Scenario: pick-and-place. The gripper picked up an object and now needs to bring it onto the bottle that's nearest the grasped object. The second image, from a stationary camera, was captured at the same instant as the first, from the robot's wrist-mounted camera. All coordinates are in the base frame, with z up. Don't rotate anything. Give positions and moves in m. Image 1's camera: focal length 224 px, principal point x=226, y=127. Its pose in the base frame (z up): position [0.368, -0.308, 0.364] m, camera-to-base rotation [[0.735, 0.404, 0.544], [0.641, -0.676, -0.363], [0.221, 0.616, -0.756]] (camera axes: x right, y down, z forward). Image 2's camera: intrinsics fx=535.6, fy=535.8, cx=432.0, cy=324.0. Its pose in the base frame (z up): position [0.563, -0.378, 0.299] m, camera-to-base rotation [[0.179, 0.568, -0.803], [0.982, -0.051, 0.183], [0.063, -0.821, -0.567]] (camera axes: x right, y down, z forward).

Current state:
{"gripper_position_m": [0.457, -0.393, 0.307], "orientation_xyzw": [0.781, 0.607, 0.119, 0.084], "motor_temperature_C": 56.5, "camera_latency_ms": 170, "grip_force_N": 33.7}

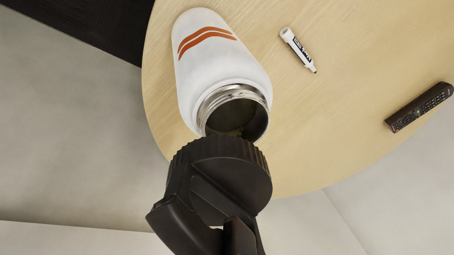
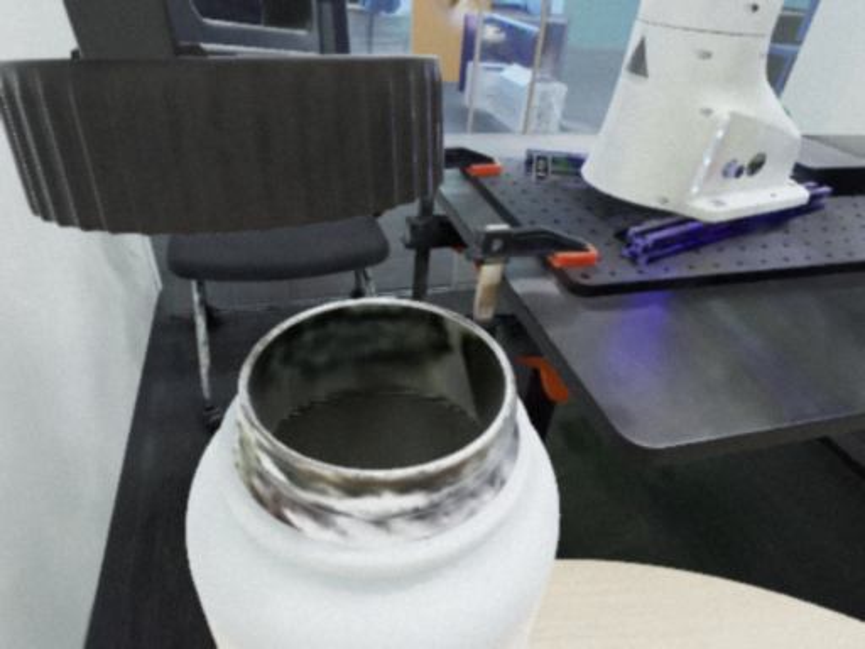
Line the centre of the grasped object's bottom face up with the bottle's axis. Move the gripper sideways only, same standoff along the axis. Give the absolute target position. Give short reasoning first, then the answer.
Now at [0.457, -0.393, 0.307]
Move by [0.012, 0.022, 0.000]
x: 0.457 + 0.012 = 0.469
y: -0.393 + 0.022 = -0.371
z: 0.307 + 0.000 = 0.307
Answer: [0.469, -0.371, 0.307]

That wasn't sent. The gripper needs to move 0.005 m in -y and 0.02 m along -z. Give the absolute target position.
[0.457, -0.398, 0.287]
